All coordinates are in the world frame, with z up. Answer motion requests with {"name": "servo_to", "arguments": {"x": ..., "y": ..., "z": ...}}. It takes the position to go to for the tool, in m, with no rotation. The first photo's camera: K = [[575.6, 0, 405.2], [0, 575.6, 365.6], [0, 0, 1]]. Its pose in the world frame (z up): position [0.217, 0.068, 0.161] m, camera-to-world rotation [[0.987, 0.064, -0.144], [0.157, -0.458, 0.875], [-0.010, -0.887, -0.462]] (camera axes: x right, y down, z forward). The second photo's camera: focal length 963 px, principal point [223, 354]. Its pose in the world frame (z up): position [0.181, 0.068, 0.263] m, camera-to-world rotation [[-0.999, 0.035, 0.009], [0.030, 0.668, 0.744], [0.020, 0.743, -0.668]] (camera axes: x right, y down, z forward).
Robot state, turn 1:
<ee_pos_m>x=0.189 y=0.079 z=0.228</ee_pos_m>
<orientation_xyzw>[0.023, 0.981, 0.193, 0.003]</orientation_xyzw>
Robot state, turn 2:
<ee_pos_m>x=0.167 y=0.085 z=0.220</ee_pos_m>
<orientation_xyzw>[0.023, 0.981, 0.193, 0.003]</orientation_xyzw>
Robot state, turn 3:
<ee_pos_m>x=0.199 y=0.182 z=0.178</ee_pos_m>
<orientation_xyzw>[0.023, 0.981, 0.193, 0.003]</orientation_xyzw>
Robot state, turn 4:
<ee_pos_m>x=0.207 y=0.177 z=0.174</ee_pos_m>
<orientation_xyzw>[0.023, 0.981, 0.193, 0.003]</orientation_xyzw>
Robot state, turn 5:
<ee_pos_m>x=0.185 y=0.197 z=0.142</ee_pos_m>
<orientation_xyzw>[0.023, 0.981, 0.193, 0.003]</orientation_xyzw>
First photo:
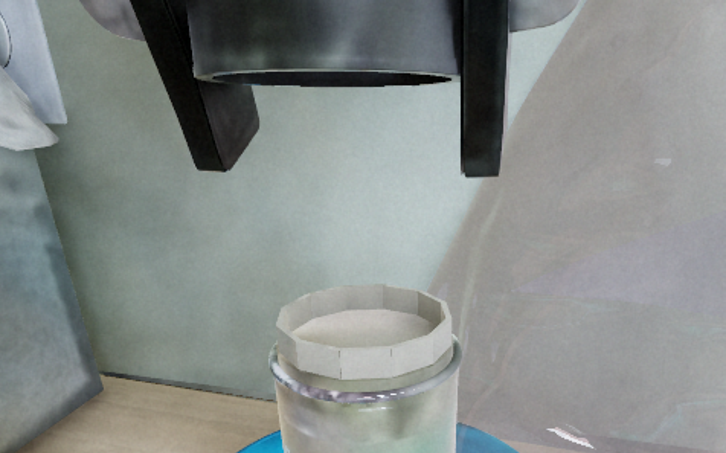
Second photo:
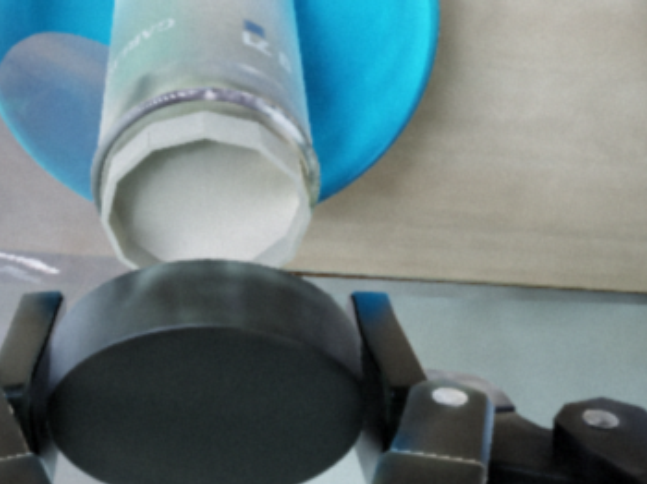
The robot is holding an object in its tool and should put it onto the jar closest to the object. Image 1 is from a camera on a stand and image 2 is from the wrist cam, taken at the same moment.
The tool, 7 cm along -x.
{"name": "servo_to", "arguments": {"x": 0.115, "y": 0.197, "z": 0.142}}
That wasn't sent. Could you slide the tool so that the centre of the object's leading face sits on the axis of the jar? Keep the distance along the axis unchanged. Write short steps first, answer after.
Now at x=0.185 y=0.197 z=0.142
Move by x=0.000 y=0.014 z=0.000
x: 0.185 + 0.000 = 0.185
y: 0.197 + 0.014 = 0.211
z: 0.142 + 0.000 = 0.142
Final answer: {"name": "servo_to", "arguments": {"x": 0.185, "y": 0.211, "z": 0.142}}
